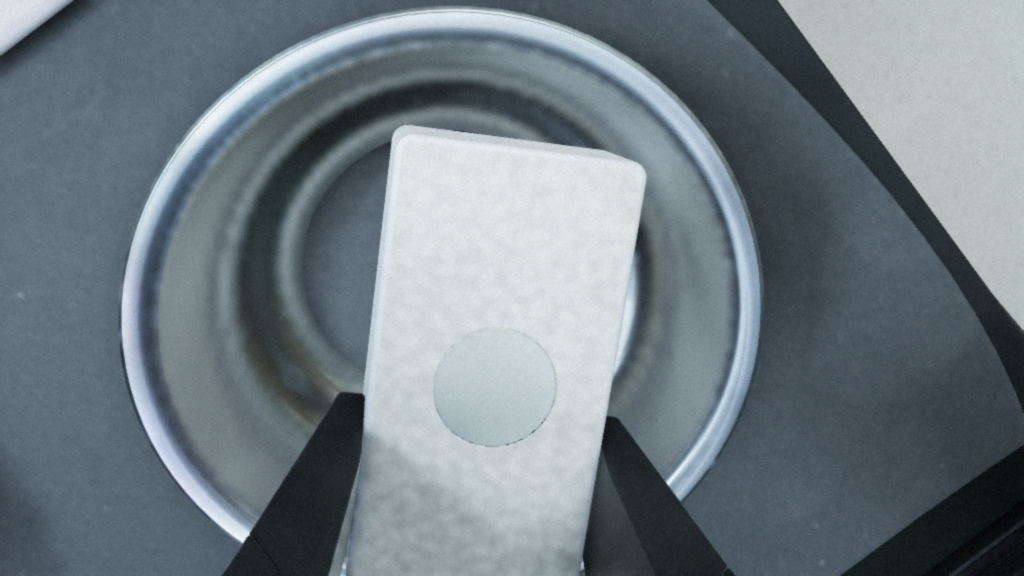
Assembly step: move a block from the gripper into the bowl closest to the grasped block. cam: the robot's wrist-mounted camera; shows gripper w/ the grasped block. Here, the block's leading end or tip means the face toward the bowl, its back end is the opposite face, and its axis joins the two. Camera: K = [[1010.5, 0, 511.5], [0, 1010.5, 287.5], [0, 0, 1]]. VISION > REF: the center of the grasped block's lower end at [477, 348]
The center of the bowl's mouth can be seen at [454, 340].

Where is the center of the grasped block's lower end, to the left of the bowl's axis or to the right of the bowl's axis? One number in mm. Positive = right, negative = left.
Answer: 3.9
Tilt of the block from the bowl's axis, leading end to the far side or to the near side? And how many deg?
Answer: Far side, 5°
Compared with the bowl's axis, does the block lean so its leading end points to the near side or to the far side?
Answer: Far side
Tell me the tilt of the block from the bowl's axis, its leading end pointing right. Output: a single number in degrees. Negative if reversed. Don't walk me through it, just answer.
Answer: -3
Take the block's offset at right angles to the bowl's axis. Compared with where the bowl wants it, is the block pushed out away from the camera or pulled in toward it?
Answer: Pulled in
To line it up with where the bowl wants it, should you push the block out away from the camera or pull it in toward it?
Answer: Push out
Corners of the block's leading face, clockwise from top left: [393, 121], [616, 151], [551, 549], [345, 535]
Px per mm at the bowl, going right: 5.0
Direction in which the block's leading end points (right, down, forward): [-0.14, -0.22, 0.97]
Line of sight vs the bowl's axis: 22°
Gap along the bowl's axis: 34.0 mm
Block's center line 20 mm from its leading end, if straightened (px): [487, 399]
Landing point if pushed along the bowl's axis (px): [465, 283]
